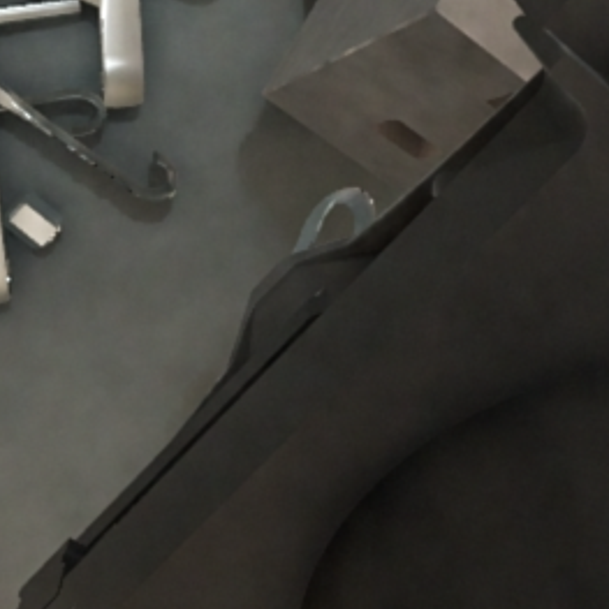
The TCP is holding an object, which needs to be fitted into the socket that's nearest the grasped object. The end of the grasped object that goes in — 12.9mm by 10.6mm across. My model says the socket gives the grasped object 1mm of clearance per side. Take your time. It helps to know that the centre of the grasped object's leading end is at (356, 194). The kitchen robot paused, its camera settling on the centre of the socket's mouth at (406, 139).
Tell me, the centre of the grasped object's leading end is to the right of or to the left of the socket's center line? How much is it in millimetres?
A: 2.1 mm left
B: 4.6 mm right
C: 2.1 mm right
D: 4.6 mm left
D

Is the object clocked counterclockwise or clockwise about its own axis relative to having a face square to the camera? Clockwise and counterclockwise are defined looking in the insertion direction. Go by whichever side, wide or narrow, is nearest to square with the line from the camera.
Clockwise

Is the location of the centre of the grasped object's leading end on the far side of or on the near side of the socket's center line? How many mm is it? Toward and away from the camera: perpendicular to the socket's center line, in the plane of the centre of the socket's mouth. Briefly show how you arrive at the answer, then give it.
Leading end at (356, 194), socket at (406, 139)
Gap along the axis ≈ 19.1 mm
Pushed straight in, it lands at (393, 123)
Its miss has a component of 8.2 px to the near side
Scale that way ≈ 1.65 px/mm
Offset = 8.2 / 1.65 = 5.0 mm
Answer: Near side, 5.0 mm

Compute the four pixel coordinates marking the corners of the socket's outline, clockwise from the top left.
(369, 125), (395, 117), (445, 153), (417, 160)

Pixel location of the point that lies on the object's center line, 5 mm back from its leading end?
(347, 213)

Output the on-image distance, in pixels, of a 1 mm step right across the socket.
4.3

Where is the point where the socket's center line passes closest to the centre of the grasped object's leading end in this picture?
(372, 209)

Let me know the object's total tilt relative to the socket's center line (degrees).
3°
